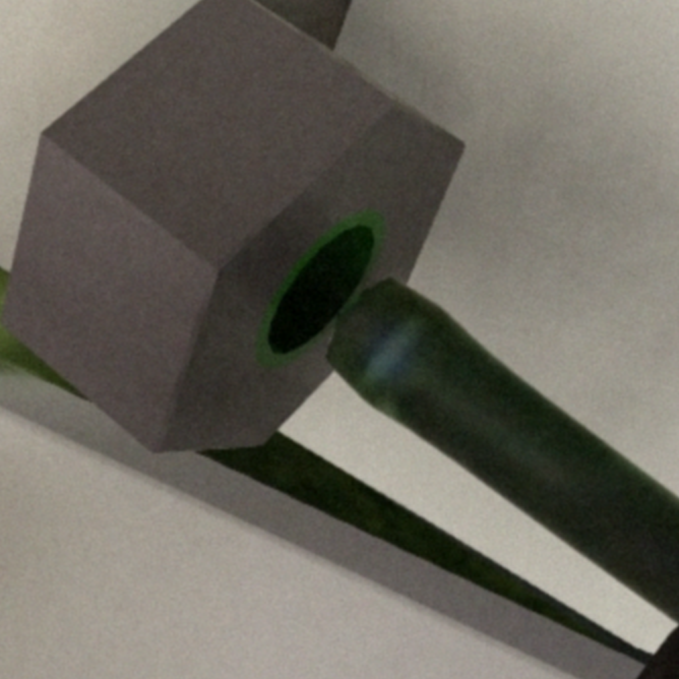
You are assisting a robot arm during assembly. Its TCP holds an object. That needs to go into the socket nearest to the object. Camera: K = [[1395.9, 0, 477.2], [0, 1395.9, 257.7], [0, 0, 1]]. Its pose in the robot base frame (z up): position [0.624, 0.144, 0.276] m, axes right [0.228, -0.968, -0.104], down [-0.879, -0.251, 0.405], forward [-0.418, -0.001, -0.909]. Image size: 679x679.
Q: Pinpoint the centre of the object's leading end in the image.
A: (351, 314)
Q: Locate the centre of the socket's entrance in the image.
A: (322, 290)
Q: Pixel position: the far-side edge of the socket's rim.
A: (343, 306)
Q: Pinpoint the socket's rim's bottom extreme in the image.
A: (273, 353)
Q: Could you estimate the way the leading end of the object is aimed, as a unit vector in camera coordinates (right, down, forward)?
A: [-0.78, -0.56, 0.27]
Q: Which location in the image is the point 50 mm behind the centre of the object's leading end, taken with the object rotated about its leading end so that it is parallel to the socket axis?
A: (634, 530)
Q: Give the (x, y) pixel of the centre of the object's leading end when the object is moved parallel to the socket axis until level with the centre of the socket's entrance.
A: (337, 303)
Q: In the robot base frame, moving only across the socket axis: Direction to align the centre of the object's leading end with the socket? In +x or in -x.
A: +x
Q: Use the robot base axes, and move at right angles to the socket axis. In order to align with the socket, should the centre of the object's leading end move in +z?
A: yes
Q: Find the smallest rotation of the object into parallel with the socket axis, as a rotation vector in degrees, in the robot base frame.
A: [-1, 0, 0]
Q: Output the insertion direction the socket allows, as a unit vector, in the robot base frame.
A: [0.20, 0.89, -0.40]
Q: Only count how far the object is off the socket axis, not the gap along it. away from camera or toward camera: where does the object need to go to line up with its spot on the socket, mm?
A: toward camera, 7.9 mm
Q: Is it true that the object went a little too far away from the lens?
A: Yes
